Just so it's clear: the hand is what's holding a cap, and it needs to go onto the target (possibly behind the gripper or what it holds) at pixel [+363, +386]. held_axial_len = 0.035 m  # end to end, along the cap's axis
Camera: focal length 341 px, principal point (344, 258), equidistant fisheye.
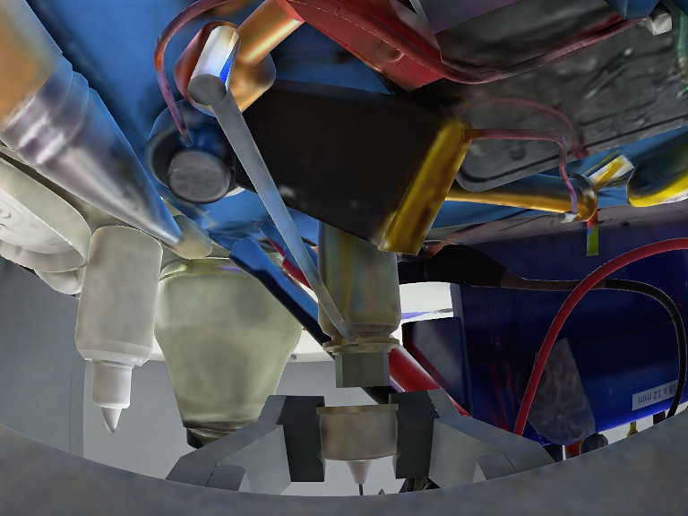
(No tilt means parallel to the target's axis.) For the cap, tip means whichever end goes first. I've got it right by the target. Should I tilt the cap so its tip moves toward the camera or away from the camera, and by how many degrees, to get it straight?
Tip toward the camera, 4°
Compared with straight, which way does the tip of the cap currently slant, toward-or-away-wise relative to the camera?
Away from the camera
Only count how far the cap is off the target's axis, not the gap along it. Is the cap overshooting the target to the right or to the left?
left
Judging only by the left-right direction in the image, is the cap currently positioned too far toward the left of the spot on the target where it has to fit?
Yes
